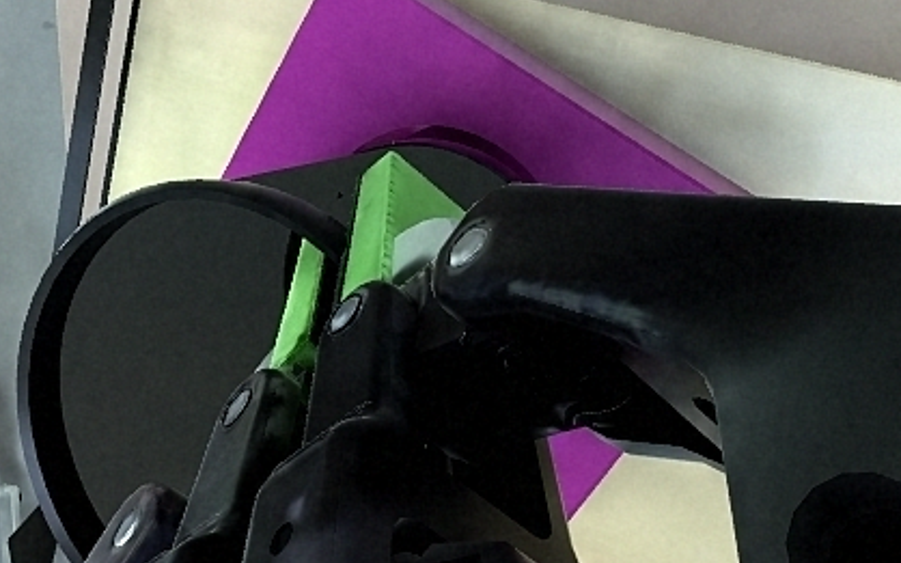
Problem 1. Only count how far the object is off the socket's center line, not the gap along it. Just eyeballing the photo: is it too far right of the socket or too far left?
It's too far right.

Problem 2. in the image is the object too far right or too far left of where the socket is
too far right

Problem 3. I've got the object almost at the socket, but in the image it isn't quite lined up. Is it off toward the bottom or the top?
bottom
